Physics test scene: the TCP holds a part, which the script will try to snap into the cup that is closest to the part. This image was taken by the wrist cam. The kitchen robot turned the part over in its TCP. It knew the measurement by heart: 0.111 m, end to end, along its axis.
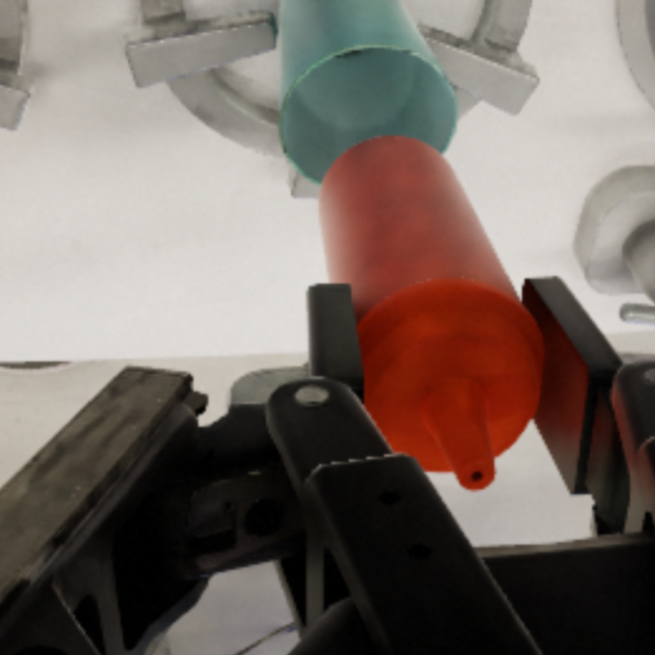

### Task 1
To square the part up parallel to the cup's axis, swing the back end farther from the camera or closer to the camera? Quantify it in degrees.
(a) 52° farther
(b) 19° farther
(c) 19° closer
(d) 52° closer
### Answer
b
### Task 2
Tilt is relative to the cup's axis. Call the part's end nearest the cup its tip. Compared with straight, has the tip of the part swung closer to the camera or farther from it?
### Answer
farther
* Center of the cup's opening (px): (369, 123)
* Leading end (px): (389, 203)
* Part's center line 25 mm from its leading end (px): (402, 242)
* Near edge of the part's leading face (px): (370, 136)
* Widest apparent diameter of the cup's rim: 174 px
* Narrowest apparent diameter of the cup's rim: 141 px
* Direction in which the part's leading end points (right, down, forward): [0.01, -0.36, 0.93]
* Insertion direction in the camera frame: [-0.06, -0.64, 0.77]
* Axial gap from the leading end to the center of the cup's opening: 34.4 mm
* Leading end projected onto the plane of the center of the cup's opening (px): (367, 123)
